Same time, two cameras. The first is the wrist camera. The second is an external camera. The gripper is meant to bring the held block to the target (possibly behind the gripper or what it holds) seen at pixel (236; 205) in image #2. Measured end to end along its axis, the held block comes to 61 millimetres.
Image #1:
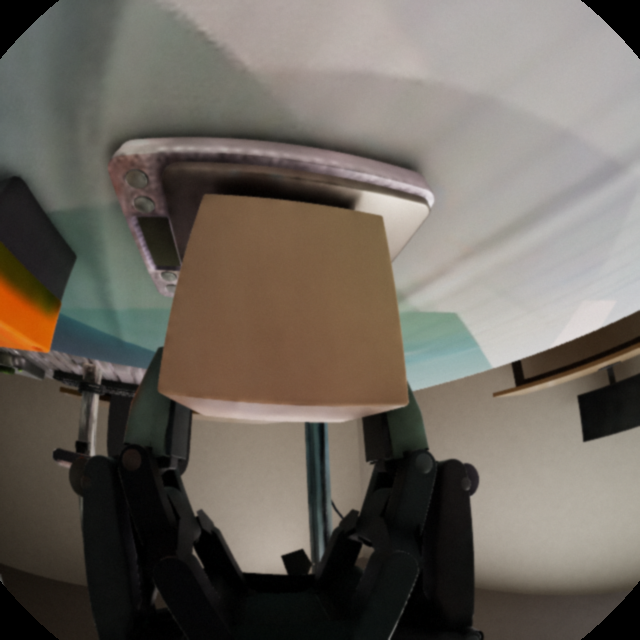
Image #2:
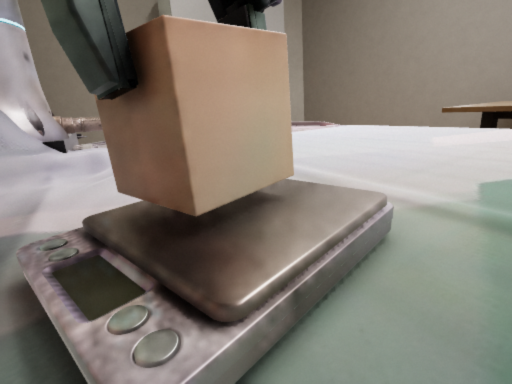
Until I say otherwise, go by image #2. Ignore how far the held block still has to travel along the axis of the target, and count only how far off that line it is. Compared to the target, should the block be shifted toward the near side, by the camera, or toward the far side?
Toward the near side, 11.9 mm.
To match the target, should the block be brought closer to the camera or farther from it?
Closer
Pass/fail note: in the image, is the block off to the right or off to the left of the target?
Off to the left
